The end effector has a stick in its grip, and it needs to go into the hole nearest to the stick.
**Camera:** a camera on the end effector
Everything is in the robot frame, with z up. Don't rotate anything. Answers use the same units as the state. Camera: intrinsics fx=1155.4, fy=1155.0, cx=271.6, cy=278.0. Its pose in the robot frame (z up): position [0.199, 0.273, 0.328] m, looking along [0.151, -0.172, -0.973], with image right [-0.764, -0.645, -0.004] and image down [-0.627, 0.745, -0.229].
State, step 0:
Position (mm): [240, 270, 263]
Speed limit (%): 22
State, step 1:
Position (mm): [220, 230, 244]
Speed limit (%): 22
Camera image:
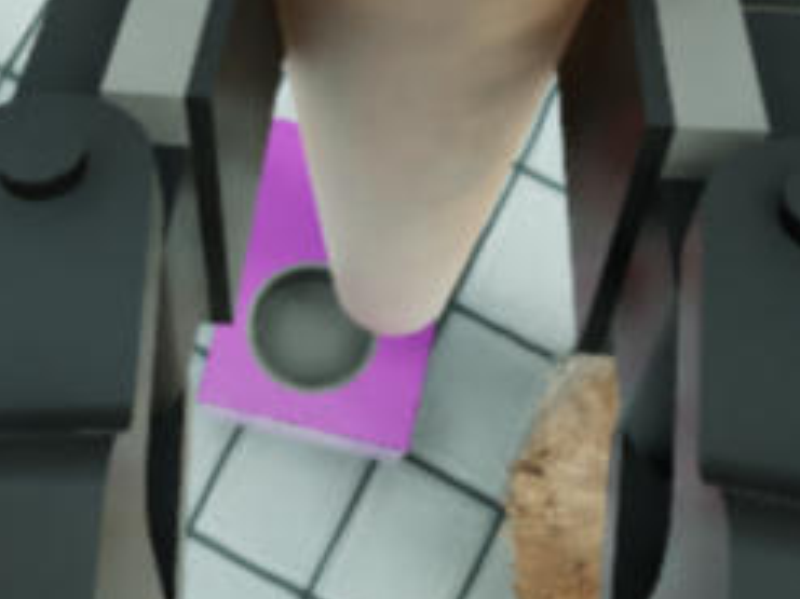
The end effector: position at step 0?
[240, 270, 263]

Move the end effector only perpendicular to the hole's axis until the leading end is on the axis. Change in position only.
[10, 17, 0]

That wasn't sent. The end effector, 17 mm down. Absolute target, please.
[220, 230, 227]
